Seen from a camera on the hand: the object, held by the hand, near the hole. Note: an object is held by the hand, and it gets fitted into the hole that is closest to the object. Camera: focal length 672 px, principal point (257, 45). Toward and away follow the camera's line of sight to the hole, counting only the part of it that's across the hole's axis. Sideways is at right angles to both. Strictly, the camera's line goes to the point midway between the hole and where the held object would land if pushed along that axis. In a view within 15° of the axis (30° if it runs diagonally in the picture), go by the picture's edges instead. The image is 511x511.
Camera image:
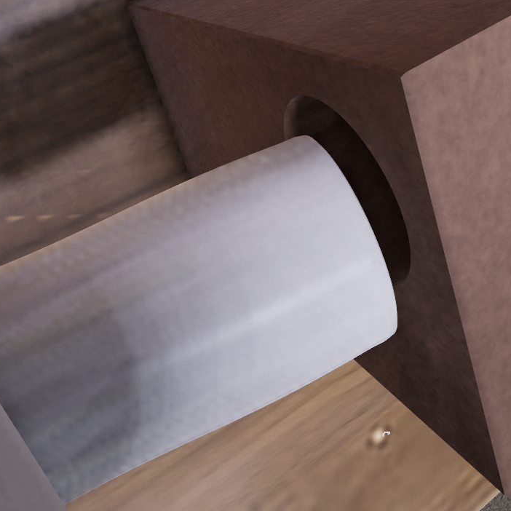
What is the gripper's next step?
Swing the object's back end 6° down in the image and 9° toward the camera, pivoting on its leading end. Move the object 5.3 mm up in the image and 3.5 mm away from the camera. Then push it straight in.
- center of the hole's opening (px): (341, 191)
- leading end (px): (346, 231)
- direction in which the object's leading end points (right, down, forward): [0.91, -0.36, 0.21]
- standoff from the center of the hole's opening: 4.0 mm
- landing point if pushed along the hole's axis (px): (368, 217)
